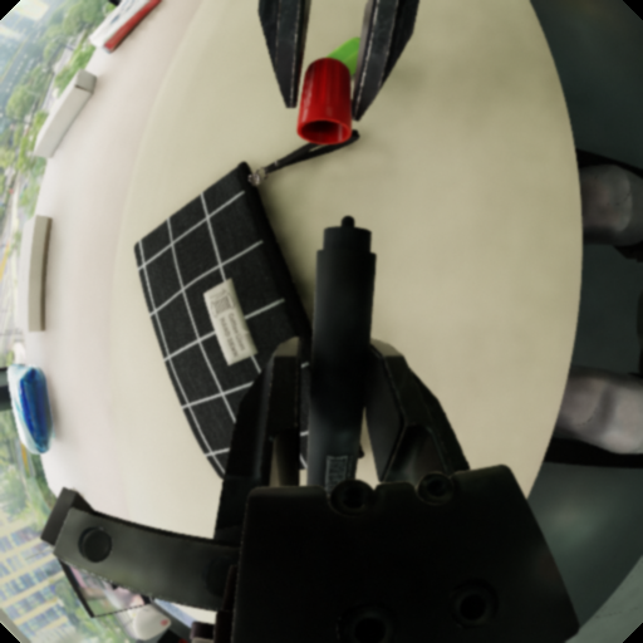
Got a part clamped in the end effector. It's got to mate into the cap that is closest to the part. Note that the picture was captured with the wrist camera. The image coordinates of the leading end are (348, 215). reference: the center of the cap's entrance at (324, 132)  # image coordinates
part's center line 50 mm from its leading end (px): (339, 370)
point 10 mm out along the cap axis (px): (322, 156)
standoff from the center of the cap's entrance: 32 mm
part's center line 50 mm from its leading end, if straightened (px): (339, 371)
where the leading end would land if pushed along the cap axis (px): (351, 129)
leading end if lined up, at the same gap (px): (319, 216)
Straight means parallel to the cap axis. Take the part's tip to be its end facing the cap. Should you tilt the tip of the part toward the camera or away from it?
away
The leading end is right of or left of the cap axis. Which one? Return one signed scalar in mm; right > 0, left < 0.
9
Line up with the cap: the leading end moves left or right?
left
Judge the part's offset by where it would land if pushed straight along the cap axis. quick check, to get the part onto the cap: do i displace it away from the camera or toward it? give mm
away from the camera, 3 mm
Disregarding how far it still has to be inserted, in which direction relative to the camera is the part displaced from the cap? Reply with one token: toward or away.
toward
